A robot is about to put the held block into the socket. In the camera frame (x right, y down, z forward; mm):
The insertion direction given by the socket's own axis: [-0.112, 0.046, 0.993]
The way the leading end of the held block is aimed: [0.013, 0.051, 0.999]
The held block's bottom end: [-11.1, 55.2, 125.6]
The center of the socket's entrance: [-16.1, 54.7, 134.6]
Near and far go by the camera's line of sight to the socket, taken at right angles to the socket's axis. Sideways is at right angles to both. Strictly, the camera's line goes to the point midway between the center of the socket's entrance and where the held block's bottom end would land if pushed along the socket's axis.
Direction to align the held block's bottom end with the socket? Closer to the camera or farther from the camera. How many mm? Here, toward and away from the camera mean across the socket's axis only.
closer, 1 mm
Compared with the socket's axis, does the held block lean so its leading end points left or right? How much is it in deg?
right, 7.2°
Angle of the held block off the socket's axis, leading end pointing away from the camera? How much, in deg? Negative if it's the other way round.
0.5
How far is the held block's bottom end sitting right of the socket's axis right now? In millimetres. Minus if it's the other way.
4
